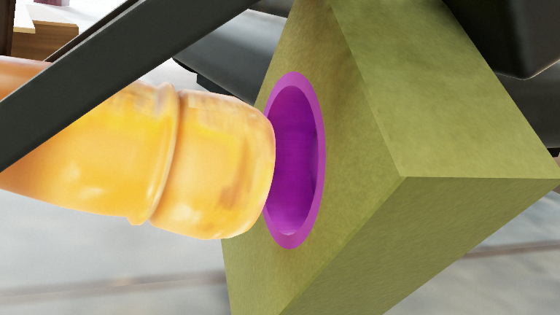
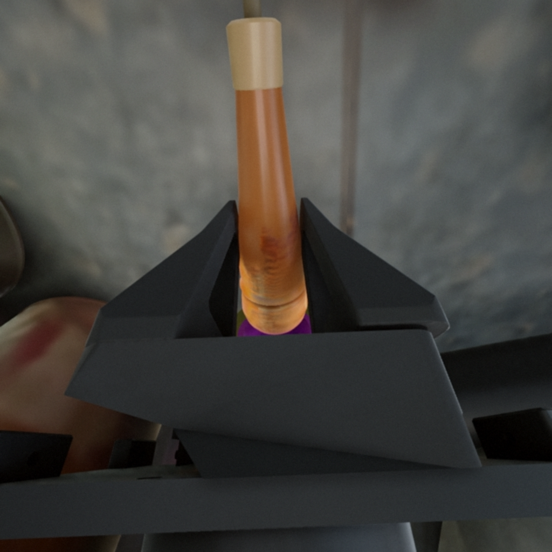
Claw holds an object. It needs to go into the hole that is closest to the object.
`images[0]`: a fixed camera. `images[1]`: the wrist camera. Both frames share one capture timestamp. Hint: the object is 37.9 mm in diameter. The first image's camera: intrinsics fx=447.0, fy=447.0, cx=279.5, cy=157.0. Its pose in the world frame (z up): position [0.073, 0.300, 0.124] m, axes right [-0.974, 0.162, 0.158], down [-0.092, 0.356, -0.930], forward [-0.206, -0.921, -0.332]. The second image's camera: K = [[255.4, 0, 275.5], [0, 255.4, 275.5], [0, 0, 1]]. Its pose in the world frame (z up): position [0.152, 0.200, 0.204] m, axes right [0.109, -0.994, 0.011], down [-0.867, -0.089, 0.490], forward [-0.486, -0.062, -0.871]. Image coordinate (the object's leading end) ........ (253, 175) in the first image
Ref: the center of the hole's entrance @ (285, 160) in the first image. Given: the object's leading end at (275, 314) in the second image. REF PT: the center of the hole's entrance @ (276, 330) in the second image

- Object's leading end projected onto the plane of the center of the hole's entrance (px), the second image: (276, 325)
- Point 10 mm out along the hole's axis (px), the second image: (275, 317)
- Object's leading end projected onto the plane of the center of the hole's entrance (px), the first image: (282, 175)
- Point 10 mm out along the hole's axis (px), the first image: (250, 159)
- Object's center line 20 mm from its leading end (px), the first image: (181, 159)

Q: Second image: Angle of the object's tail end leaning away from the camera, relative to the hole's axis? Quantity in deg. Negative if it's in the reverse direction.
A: -11

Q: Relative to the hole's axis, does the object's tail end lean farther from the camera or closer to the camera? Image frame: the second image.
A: Closer

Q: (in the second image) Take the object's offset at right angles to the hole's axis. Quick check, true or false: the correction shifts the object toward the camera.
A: True

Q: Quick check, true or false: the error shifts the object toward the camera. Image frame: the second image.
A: False
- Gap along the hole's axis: 9 mm
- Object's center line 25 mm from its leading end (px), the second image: (273, 284)

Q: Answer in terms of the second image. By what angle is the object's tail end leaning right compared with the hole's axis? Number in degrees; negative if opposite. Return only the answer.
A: 0

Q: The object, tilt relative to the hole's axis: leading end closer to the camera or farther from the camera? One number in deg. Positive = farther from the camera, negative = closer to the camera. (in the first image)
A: +3

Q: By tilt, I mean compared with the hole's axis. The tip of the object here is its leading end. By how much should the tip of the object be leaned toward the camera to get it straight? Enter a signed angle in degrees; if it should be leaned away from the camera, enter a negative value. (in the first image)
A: 3°

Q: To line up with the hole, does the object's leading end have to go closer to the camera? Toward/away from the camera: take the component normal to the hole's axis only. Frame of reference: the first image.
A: Yes
